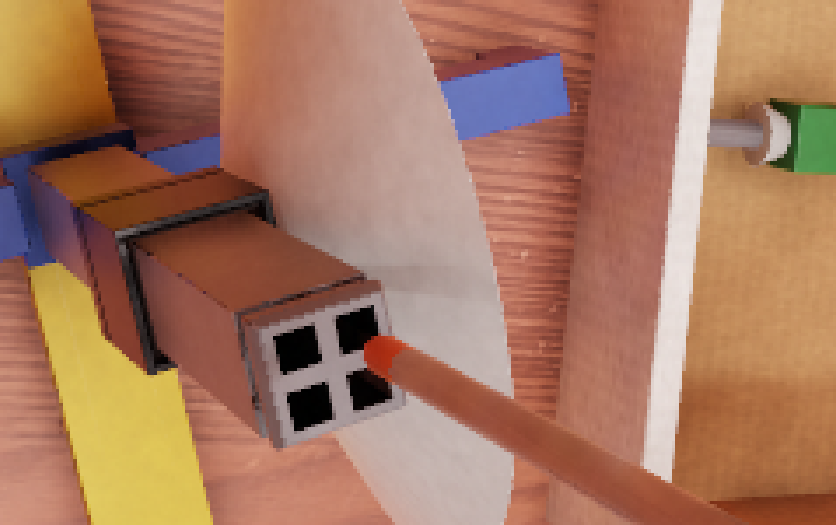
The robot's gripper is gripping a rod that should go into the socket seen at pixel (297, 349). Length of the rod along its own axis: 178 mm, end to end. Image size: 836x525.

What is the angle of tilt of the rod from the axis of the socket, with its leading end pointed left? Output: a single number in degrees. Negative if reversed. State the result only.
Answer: 2
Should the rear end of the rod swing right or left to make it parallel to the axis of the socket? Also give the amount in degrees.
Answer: 2° left
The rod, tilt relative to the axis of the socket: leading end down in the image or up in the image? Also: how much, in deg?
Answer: 1° down
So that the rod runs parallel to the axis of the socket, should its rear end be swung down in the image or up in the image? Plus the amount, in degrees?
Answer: 1° down
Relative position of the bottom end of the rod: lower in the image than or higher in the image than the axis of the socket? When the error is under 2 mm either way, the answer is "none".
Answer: higher
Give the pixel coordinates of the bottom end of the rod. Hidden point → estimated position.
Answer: (372, 347)
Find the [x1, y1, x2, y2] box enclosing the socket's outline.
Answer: [271, 322, 323, 375]
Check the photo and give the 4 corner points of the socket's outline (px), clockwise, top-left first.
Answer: (271, 335), (314, 322), (323, 362), (281, 375)
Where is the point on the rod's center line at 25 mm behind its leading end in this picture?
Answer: (439, 385)
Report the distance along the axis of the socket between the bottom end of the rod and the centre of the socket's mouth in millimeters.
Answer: 17.0 mm
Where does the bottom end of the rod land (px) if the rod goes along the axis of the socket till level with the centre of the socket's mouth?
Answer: (337, 322)
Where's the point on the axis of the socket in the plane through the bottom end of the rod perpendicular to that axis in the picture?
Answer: (330, 376)
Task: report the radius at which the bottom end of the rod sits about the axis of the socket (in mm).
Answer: 6.5
